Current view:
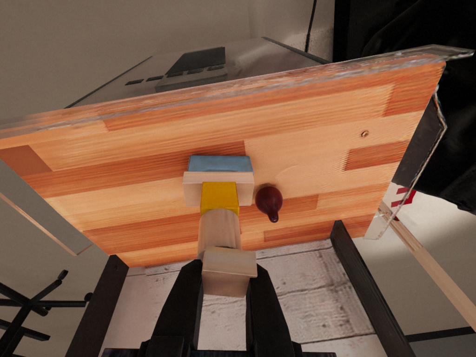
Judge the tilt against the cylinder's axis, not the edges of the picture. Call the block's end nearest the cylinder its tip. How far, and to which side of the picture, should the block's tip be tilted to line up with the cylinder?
5.0° to the left

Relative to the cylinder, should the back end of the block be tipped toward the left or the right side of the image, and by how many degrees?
Toward the right side, 5.0 degrees

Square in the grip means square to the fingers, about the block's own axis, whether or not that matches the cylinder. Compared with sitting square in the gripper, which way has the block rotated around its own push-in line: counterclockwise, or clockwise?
It has rotated clockwise, by 8.8 degrees.

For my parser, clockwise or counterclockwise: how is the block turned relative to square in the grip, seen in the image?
clockwise

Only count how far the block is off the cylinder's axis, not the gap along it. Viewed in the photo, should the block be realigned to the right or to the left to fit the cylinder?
Left

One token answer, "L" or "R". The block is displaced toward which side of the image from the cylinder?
R
